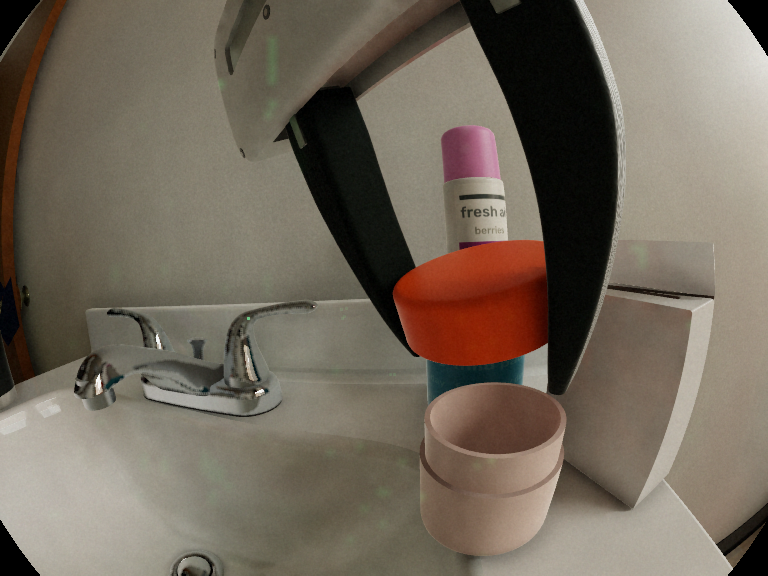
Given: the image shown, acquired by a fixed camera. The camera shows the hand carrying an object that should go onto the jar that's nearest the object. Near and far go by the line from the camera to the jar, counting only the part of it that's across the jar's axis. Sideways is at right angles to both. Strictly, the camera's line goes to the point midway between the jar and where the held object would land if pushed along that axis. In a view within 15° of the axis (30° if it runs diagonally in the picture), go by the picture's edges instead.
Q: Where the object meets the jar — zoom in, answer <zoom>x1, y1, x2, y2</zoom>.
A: <zoom>300, 220, 630, 550</zoom>
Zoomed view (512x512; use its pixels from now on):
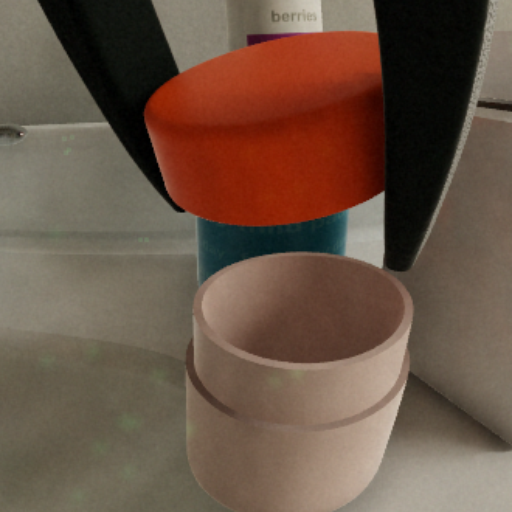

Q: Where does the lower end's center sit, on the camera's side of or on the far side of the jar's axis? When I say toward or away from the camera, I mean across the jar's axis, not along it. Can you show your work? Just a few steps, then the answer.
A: Lower end at (292, 148), jar at (304, 299)
Gap along the axis ≈ 34.6 mm
Pushed straight on, it lands at (287, 293)
Its miss has a component of 5.4 px away from the camera
Scale that way ≈ 2.22 px/mm
Offset = 5.4 / 2.22 = 2.4 mm
Answer: far side

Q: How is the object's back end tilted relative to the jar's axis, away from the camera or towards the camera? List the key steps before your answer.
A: If it were straight, the object would be seen about 76° from end-on
It's seen about 64° from end-on
Its back end leans 76 - 64 = 12° towards the camera, so its lower end points away from the camera
Answer: towards

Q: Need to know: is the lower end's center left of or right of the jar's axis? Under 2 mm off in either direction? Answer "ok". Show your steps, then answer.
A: Lower end at (292, 148), jar at (304, 299)
Gap along the axis ≈ 34.6 mm
Pushed straight on, it lands at (287, 293)
Its miss has a component of 17.2 px left
Scale that way ≈ 4.31 px/mm
Offset = 17.2 / 4.31 = 4.0 mm
Answer: left

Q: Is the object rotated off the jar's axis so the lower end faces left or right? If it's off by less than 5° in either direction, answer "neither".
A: right

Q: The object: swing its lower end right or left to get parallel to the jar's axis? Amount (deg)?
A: left, 10°

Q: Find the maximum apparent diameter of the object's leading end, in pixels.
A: 262 px

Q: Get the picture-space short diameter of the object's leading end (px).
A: 121 px

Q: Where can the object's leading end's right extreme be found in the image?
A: (419, 126)

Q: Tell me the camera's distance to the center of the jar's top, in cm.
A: 11.3 cm

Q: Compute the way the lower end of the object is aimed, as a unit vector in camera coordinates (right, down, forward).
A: [0.30, 0.92, 0.27]

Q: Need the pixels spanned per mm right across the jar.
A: 4.4

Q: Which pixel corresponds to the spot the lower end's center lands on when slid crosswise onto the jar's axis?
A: (311, 151)

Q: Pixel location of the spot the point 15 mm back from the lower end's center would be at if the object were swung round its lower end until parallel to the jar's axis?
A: (290, 76)
